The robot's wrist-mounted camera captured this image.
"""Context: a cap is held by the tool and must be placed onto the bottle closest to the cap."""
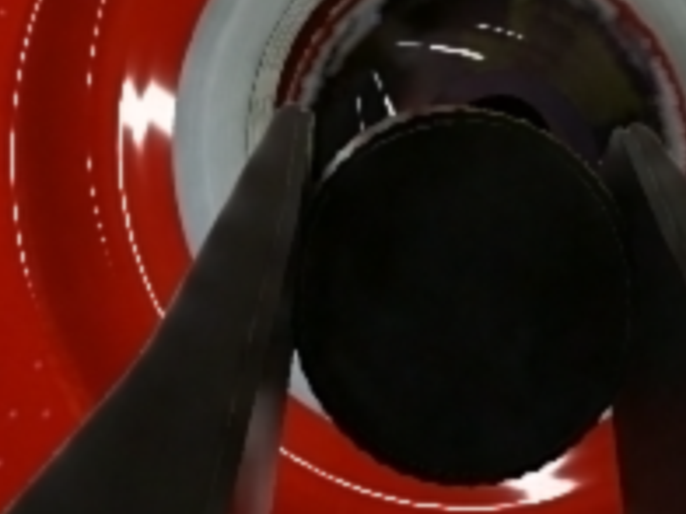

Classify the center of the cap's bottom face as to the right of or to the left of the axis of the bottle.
left
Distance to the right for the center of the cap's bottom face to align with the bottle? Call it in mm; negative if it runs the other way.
+7
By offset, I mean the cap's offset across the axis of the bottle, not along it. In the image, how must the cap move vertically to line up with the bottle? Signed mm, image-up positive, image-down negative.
+5 mm
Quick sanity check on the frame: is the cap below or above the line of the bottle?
Below
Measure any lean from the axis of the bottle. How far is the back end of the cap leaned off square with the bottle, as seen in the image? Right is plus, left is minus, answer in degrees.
3°
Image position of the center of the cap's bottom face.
[448, 261]
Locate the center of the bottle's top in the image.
[503, 169]
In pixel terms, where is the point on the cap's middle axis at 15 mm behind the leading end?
[462, 281]
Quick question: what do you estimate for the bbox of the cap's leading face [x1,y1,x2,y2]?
[296, 105, 600, 428]
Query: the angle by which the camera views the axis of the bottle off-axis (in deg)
5
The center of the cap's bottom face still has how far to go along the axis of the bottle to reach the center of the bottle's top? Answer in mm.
Unclear from nearly end-on: probably 25 to 42 mm. A look from the side would help.
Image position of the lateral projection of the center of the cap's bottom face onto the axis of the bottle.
[529, 197]
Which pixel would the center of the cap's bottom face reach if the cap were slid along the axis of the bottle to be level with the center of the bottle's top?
[440, 218]
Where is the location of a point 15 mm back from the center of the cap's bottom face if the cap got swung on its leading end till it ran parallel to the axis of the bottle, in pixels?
[453, 288]
